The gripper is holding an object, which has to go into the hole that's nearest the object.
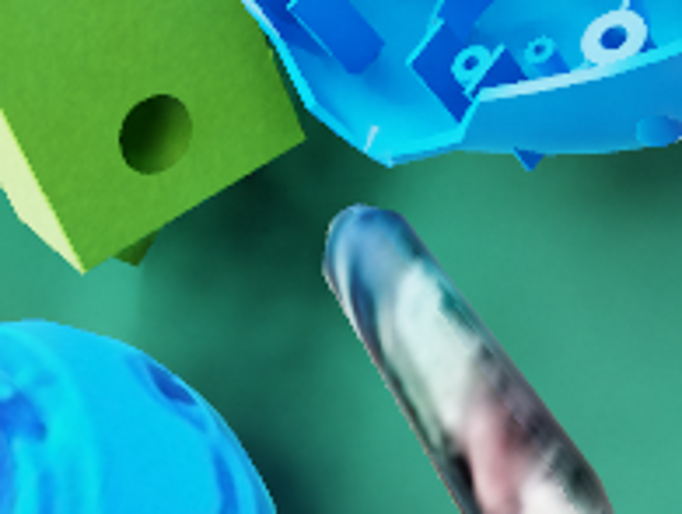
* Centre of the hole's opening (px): [156, 134]
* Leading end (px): [349, 223]
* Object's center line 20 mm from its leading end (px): [414, 321]
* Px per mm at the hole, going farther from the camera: 5.0
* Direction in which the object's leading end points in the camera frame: [-0.38, -0.58, 0.72]
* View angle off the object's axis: 41°
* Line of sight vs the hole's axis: 23°
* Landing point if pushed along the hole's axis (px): [143, 134]
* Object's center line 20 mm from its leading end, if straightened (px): [441, 263]
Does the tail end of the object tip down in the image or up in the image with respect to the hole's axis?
Down
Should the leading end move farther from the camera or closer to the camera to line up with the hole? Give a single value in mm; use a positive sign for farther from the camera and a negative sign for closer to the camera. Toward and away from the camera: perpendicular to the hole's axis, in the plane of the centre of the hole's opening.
+2.4
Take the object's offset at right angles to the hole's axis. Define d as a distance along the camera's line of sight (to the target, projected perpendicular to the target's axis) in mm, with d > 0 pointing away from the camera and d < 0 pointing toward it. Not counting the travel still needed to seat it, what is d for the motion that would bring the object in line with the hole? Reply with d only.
2.4
